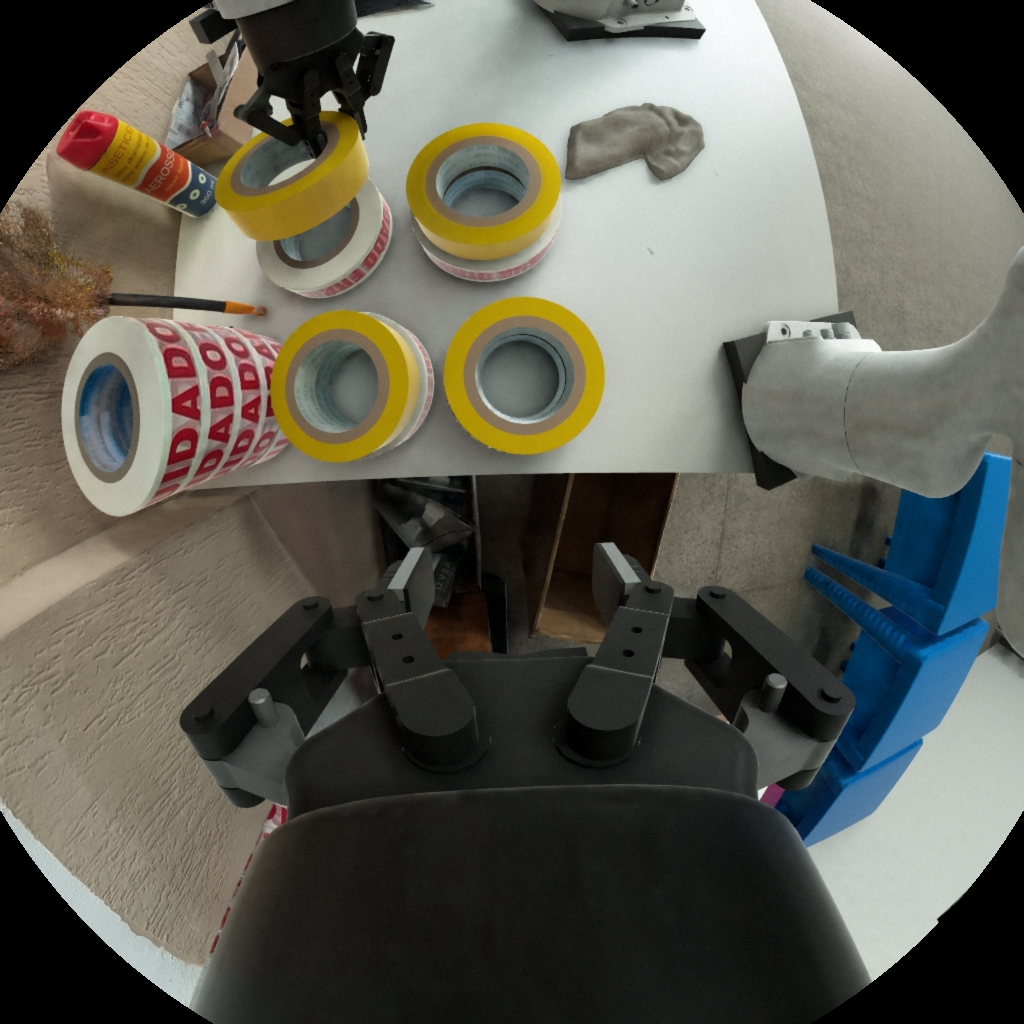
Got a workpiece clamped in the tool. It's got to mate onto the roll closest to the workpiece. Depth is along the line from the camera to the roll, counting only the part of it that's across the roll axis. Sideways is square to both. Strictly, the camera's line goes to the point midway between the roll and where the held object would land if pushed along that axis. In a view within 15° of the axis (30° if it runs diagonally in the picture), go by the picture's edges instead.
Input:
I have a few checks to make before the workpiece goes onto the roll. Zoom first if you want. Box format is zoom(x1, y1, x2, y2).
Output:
zoom(200, 120, 460, 380)
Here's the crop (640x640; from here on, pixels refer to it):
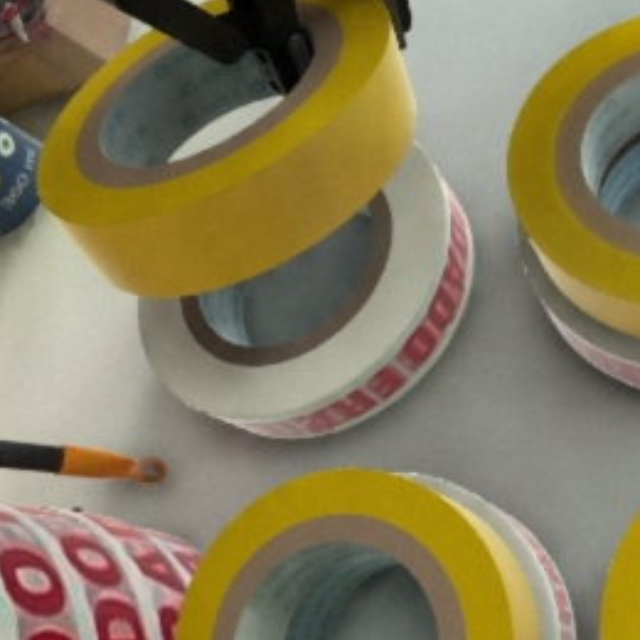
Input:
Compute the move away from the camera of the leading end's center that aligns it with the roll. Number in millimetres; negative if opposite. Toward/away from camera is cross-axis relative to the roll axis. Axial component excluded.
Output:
-10.3
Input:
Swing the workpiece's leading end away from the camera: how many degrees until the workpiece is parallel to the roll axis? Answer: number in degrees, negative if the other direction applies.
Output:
+11
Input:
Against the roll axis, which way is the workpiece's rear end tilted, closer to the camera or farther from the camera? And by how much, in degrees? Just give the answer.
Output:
11° farther
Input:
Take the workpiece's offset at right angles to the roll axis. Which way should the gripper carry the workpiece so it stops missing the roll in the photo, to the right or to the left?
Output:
It should carry it to the left.
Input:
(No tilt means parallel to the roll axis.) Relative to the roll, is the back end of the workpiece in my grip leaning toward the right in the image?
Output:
Yes
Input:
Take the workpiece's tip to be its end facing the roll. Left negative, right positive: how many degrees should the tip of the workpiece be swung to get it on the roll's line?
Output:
14°
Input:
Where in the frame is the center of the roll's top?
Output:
(281, 257)
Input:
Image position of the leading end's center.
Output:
(245, 163)
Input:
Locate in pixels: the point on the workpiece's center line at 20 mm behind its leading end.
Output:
(226, 127)
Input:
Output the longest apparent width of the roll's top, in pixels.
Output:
351
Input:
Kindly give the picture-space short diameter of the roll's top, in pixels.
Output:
256
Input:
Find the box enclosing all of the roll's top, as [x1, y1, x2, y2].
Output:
[137, 112, 446, 418]
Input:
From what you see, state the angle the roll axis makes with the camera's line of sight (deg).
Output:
35
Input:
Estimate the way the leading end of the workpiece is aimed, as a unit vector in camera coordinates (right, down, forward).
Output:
[-0.06, 0.02, 1.00]
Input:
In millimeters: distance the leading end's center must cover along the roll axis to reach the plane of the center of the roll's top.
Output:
50.3 mm
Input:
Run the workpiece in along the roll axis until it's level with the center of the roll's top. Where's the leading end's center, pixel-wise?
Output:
(298, 212)
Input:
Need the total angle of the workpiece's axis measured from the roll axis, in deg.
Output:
18
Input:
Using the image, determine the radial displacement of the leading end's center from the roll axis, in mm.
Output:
20.7
